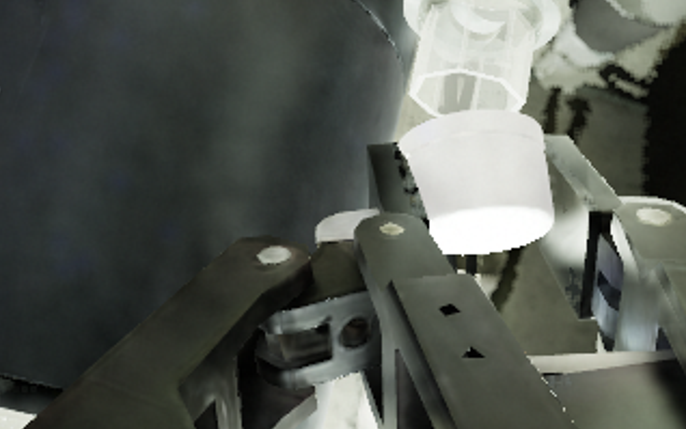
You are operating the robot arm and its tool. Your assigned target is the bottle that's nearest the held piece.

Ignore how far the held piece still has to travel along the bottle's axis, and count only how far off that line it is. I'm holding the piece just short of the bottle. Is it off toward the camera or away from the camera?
It's off away from the camera.
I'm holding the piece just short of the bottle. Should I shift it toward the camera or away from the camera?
I should shift it toward the camera.
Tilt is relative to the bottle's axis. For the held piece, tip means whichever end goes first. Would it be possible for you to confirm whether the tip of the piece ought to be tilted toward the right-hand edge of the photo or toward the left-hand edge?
It ought to be tilted toward the right-hand edge.
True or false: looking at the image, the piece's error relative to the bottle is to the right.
True
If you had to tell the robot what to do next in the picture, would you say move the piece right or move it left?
I'd say move it left.
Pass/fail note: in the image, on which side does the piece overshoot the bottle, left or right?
Right
